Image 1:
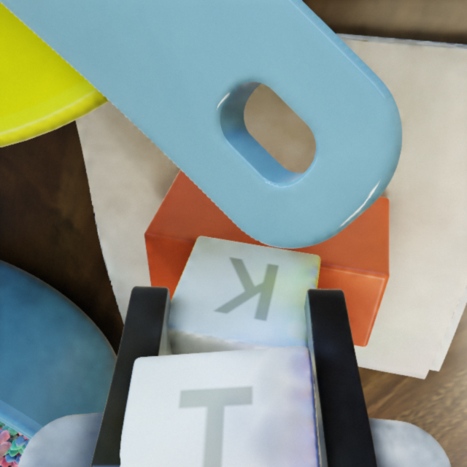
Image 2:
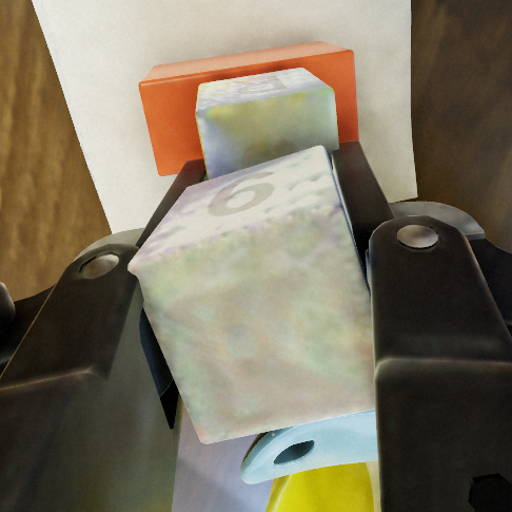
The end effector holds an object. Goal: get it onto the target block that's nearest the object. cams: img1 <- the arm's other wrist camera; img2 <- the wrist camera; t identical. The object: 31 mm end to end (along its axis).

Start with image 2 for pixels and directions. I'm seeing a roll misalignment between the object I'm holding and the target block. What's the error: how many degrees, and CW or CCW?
11° CCW
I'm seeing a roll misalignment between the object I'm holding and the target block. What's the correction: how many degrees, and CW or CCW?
11° CW
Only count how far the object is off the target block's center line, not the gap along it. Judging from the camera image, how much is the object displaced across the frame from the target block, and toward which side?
5 mm toward the left
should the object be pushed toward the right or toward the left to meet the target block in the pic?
toward the right
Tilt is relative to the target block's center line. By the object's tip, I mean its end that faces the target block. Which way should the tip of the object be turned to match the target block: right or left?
Left
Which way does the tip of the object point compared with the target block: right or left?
Right
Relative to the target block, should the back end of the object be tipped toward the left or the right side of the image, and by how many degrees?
Toward the right side, 10 degrees
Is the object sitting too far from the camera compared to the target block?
Yes
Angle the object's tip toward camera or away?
toward
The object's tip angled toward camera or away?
away
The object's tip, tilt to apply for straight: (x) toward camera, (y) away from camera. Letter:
x
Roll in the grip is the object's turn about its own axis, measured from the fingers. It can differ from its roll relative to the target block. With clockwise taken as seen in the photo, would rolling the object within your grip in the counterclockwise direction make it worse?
Yes
